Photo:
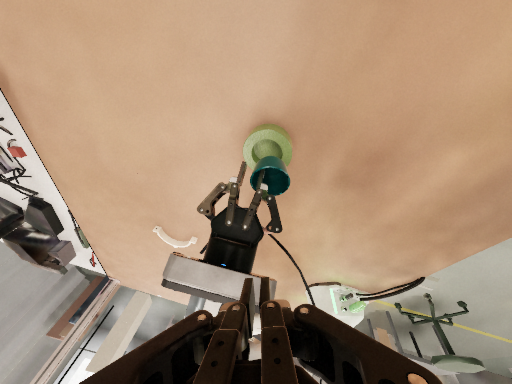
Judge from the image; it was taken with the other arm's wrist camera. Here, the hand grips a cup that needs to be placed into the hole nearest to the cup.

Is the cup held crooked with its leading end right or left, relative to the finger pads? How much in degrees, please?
8 deg left
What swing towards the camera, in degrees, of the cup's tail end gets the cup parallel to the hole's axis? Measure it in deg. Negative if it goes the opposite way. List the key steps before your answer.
Leading end at [270, 166]
30 mm back along its center line: [270, 176]
If it were straight, that would be at [268, 175]
The difference has a component of 1.5 px away from the camera
At about 0.5 px/mm, that's 1.5 / 0.5 = 3.0 mm
Its tail end leans asin(3.0 / 30) = 6° that way, so its leading end points towards the camera
=> 6
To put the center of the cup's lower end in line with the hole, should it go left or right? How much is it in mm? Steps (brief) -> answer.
Leading end at [270, 166], hole at [266, 154]
Gap along the axis ≈ 34.1 mm
Pushed straight in, it lands at [272, 157]
Its miss has a component of 6.4 px right
Scale that way ≈ 0.52 px/mm
Offset = 6.4 / 0.52 = 12.3 mm
=> 12.3 mm left
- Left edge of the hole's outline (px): [251, 150]
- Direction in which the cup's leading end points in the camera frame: [0.09, -0.71, 0.70]
